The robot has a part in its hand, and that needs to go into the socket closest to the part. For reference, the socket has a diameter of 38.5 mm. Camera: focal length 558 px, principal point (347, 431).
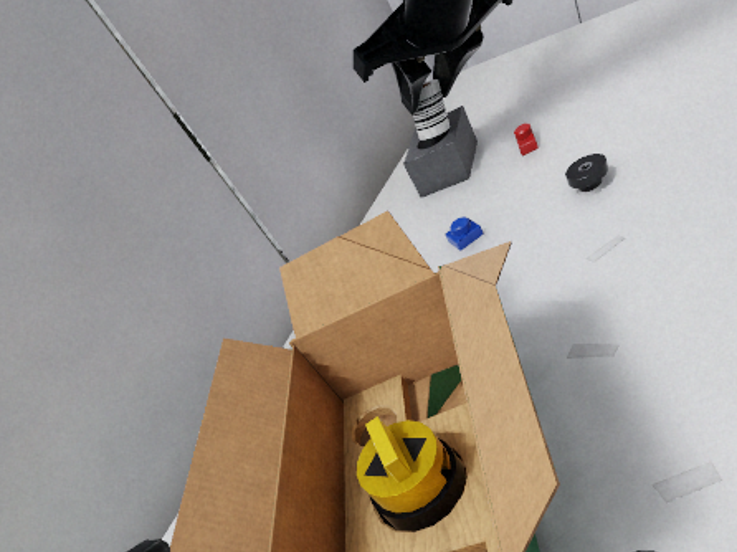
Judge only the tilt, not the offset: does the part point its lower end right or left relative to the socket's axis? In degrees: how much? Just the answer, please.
left, 9 degrees

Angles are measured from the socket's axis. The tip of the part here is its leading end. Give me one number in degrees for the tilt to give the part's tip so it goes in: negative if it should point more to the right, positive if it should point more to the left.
-9°

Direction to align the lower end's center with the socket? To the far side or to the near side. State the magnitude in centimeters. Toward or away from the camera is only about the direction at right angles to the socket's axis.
Unclear from this view: somewhere between 0.10 cm to the near side and 1.80 cm to the far side. A closer look or another angle would help.

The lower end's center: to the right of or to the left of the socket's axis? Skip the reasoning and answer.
right

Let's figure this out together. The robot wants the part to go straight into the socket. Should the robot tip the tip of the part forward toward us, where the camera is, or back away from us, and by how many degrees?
Back away from us, 9 degrees.

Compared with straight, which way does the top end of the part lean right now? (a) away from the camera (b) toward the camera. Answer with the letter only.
a
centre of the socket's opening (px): (433, 137)
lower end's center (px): (434, 132)
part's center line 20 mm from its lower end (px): (429, 113)
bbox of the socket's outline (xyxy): [417, 125, 449, 149]
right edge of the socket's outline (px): (449, 127)
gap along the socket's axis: 0.50 cm
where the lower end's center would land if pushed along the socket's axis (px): (436, 137)
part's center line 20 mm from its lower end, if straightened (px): (426, 115)
